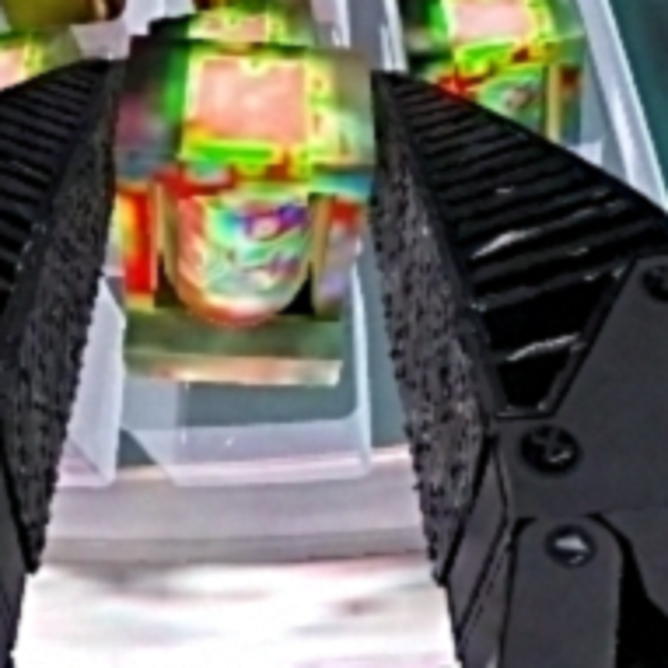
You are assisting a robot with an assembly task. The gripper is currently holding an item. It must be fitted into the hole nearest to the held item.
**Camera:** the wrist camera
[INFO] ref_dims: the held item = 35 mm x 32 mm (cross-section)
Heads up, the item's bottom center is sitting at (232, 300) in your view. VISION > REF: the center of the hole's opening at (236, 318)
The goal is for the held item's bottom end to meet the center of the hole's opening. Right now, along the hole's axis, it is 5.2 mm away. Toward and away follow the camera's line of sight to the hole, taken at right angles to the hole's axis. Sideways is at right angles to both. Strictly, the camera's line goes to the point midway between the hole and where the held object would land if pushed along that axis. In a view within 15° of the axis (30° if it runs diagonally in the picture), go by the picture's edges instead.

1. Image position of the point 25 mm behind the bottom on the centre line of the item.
(238, 217)

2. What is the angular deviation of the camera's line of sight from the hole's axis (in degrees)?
31

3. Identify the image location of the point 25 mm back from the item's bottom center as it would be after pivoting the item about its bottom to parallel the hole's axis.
(196, 217)

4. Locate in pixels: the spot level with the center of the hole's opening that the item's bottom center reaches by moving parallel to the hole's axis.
(239, 315)

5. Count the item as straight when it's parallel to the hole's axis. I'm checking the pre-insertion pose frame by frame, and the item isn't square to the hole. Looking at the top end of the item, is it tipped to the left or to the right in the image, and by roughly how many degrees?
To the right, about 13°

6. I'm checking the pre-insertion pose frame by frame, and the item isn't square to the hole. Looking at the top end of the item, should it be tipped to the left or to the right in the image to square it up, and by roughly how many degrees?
To the left, about 13°

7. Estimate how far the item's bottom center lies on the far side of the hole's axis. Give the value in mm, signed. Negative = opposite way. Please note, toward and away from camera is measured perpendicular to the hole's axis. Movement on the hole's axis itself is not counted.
0.3

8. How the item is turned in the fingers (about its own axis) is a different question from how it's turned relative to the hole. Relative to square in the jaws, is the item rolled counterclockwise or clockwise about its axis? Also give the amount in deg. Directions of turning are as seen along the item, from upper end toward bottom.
1 deg clockwise
